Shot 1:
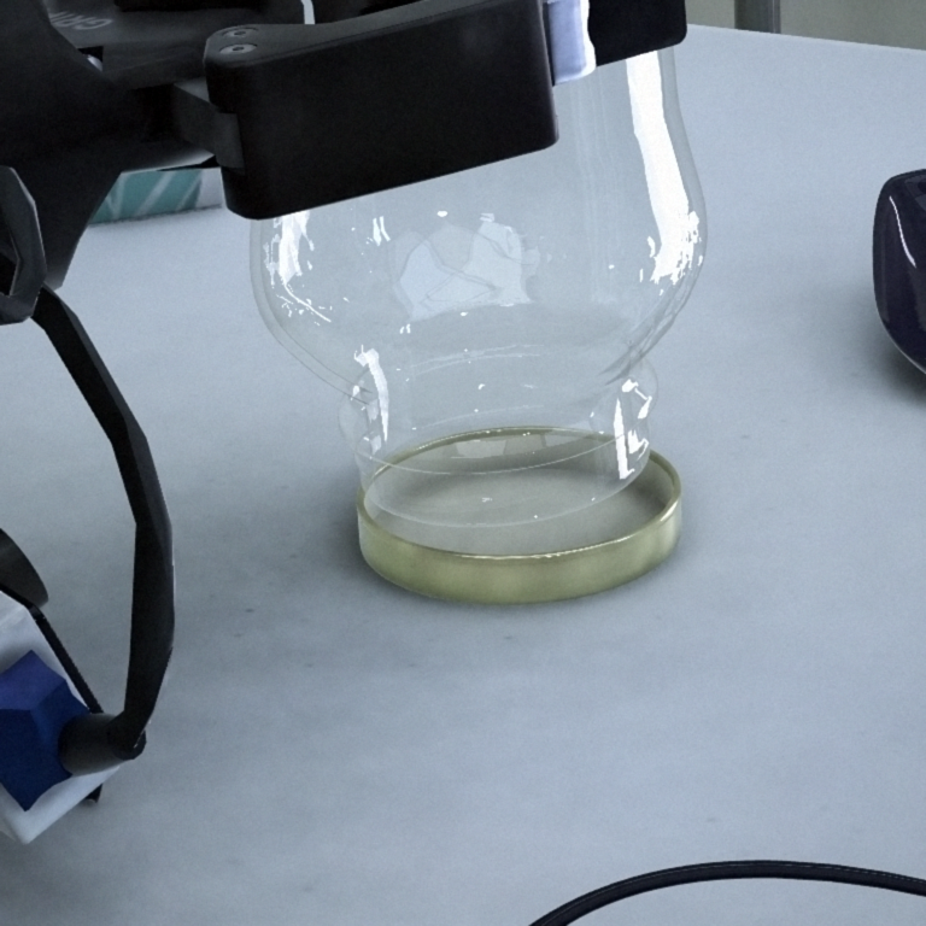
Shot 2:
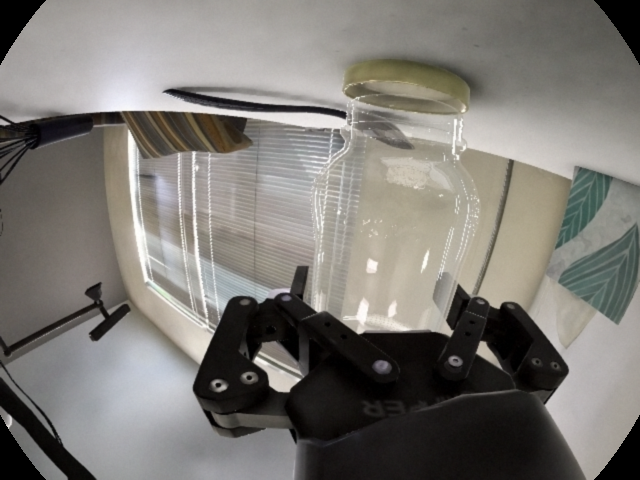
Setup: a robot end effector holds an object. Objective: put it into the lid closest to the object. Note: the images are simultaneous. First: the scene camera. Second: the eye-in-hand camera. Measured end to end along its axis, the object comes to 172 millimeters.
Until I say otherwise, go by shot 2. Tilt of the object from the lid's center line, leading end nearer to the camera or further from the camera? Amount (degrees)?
further, 3 degrees

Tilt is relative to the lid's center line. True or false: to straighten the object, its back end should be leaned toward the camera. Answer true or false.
false

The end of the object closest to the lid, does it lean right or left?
It leans left.

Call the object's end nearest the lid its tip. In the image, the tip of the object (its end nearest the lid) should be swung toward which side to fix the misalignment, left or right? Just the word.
right

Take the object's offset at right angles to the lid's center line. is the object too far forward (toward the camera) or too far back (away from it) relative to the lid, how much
too far forward, 3 mm

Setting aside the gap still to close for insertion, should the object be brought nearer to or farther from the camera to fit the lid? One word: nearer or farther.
farther
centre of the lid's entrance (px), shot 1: (518,488)
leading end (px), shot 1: (505,466)
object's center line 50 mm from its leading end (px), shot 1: (477,234)
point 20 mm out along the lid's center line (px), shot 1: (514,397)
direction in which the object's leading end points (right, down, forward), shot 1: [0.12, 0.91, 0.40]
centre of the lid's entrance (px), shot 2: (405,100)
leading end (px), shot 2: (405,110)
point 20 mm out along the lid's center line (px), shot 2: (401,136)
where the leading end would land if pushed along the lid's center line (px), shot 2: (406,99)
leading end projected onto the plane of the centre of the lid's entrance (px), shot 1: (507,493)

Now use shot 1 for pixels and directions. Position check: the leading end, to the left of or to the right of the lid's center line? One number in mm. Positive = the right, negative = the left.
-2

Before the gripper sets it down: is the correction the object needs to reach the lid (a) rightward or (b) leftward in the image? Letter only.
a
